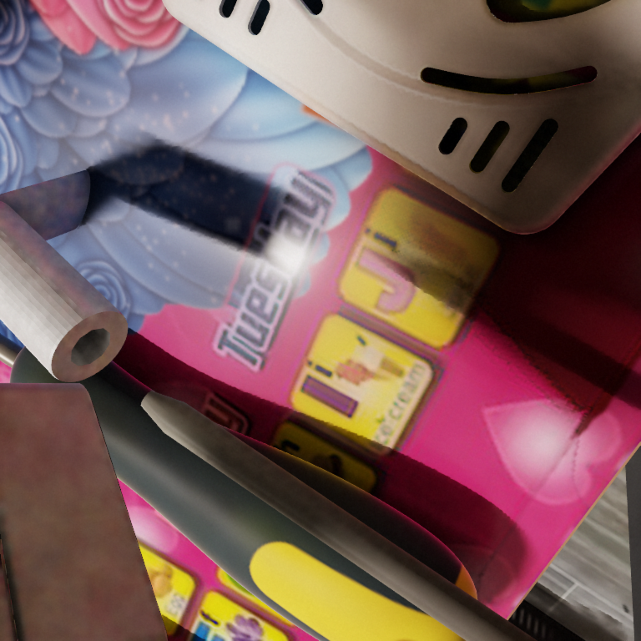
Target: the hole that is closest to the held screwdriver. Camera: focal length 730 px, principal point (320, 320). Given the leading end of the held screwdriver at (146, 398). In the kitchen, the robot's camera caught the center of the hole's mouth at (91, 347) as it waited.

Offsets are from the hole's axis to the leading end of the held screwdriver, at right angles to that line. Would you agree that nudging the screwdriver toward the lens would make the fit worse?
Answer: Yes
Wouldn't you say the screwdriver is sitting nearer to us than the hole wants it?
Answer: Yes
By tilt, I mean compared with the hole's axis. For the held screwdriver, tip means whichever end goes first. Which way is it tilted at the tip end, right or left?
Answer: left
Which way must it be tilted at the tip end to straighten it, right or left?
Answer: right
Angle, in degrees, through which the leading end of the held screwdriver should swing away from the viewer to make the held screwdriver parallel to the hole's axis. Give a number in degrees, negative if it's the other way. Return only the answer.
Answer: 12
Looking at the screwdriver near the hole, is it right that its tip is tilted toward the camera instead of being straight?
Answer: Yes
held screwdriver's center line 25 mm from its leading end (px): (266, 480)
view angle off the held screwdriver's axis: 73 deg
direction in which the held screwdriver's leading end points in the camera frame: [-0.83, -0.53, 0.15]
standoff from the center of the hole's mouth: 18 mm
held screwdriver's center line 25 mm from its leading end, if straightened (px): (244, 496)
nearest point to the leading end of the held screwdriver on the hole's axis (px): (151, 408)
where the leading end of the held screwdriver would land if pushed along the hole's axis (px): (85, 336)
